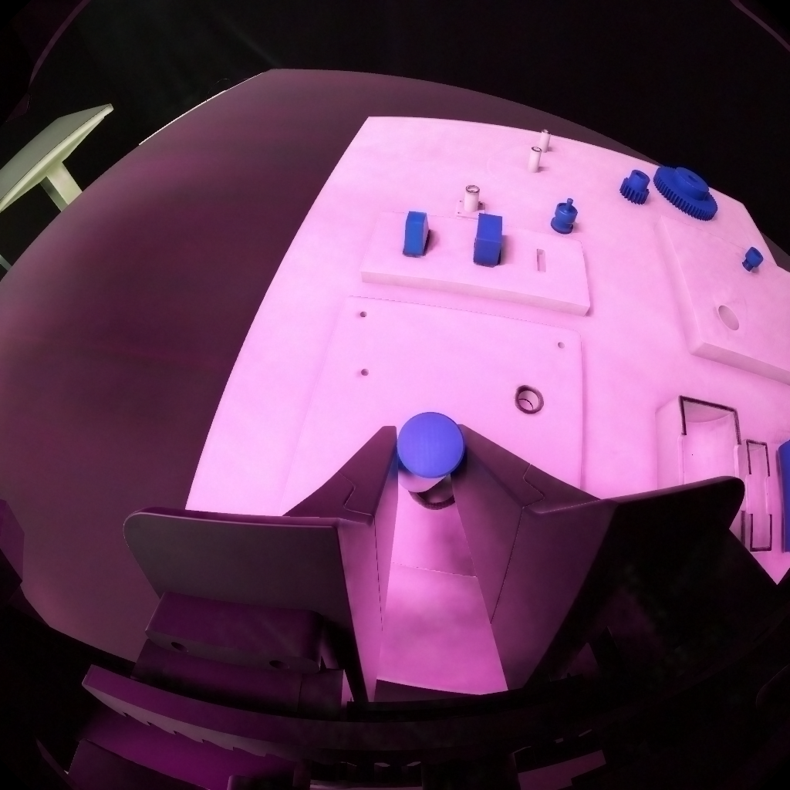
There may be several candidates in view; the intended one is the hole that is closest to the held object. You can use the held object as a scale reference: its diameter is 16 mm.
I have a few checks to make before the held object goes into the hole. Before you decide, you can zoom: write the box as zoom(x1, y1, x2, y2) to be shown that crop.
zoom(330, 410, 460, 540)
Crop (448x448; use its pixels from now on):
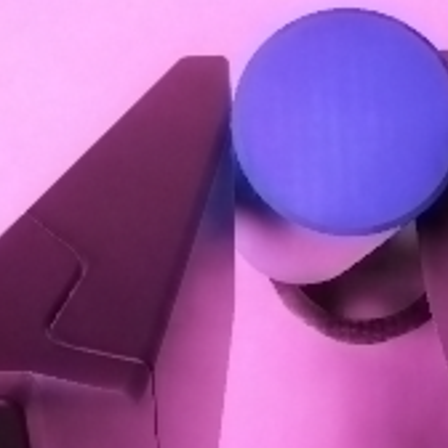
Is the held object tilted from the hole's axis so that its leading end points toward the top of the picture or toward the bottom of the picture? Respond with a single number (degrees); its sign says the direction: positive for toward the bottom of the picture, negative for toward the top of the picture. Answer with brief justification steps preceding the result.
Leading end at (301, 209)
30 mm back along its center line: (325, 164)
If it were straight, that would be at (298, 132)
The difference has a component of 31.2 px toward the bottom of the picture
At about 11.6 px/mm, that's 31.2 / 11.6 = 2.7 mm
Its top leans asin(2.7 / 30) = 5° that way, so its leading end points toward the top of the picture
Final answer: -5
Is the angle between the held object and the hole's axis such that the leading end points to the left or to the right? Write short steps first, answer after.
Leading end at (301, 209)
30 mm back along its center line: (325, 164)
If it were straight, that would be at (298, 132)
The difference has a component of 26.6 px to the right
At about 12.12 px/mm, that's 26.6 / 12.12 = 2.2 mm
Its top leans asin(2.2 / 30) = 4° that way, so its leading end points to the left
Final answer: Left
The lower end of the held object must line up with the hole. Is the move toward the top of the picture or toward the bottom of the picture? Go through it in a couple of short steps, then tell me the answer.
Leading end at (301, 209), hole at (364, 240)
Gap along the axis ≈ 1.8 mm
Pushed straight in, it lands at (301, 212)
Its miss has a component of 28.8 px toward the top of the picture
Scale that way ≈ 9.12 px/mm
Offset = 28.8 / 9.12 = 3.2 mm
Final answer: Down
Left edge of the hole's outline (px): (282, 241)
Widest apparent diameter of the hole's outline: 162 px
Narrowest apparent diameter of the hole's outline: 155 px
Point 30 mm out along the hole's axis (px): (378, 172)
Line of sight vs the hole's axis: 11 degrees
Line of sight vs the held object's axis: 8 degrees
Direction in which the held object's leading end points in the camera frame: [-0.01, 0.32, 0.95]
